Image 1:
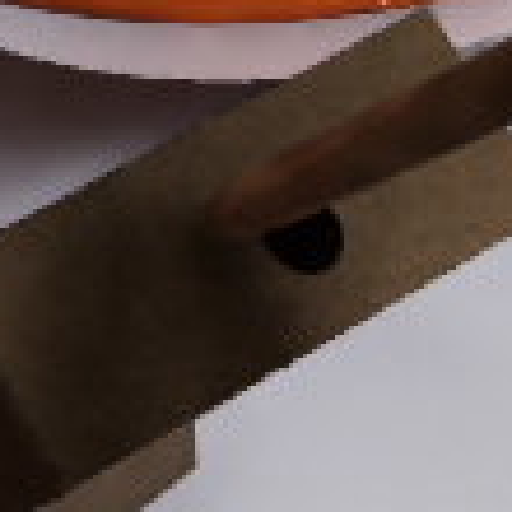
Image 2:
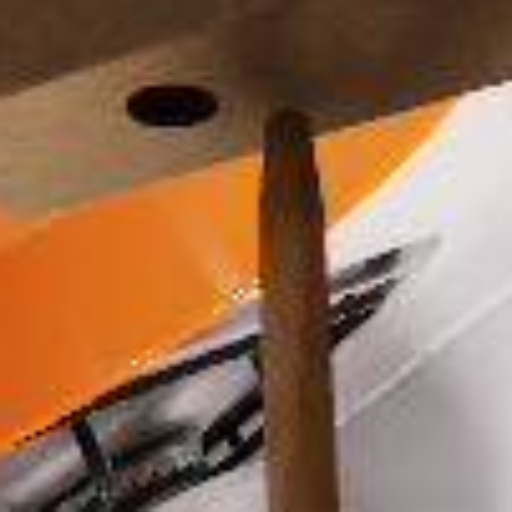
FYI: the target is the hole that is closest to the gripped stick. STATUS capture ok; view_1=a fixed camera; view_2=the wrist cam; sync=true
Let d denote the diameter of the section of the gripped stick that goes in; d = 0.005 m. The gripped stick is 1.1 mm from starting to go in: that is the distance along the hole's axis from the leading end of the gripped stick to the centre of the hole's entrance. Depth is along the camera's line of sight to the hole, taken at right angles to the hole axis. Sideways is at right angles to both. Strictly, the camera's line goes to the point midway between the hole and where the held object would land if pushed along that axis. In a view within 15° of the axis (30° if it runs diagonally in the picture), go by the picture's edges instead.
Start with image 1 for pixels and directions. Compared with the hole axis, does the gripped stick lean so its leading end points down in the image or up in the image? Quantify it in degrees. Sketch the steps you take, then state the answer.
Leading end at [209, 223]
30 mm back along its center line: [451, 108]
If it were straight, that would be at [454, 78]
The difference has a component of 25.0 px down in the image
At about 15.69 px/mm, that's 25.0 / 15.69 = 1.6 mm
Its tail end leans asin(1.6 / 30) = 3° that way, so its leading end points up in the image
Answer: Up, 3°
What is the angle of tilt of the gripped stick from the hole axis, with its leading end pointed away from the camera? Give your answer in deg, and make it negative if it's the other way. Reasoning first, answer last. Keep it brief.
Leading end at [209, 223]
30 mm back along its center line: [451, 108]
If it were straight, that would be at [454, 78]
The difference has a component of 18.8 px towards the camera
At about 12.14 px/mm, that's 18.8 / 12.14 = 1.5 mm
Its tail end leans asin(1.5 / 30) = 3° that way, so its leading end points away from the camera
Answer: 3
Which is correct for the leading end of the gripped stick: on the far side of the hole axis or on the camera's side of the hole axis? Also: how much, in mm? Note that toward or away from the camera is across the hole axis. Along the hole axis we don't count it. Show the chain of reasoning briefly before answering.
Image 1: leading end at [209, 223], hole at [301, 230]
Image 2: leading end at [287, 112], hole at [171, 106]
Let g be the gap along the axis, d the offset away from image 1's camera, and s the offset downward in image 1
s ≈ -3.9 mm
In image 1 it looks -5.4 mm out along the axis: 0.62 g + 0.78 d + 0.01 s = -5.4
In image 2 it looks 0.5 mm out along the axis: 0.89 g + 0.25 d - 0.37 s = 0.5
Solving: g = 1.1 mm, d = -7.8 mm
Answer: Camera's side, 7.8 mm
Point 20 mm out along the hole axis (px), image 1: [463, 141]
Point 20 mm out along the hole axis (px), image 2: [172, 362]
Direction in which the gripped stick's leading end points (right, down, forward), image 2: [-0.01, -0.96, 0.27]
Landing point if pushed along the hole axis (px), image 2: [286, 99]
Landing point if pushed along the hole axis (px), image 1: [202, 227]
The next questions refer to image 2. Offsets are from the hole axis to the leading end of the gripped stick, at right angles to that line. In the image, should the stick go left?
Yes
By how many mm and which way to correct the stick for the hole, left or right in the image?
8.6 mm left
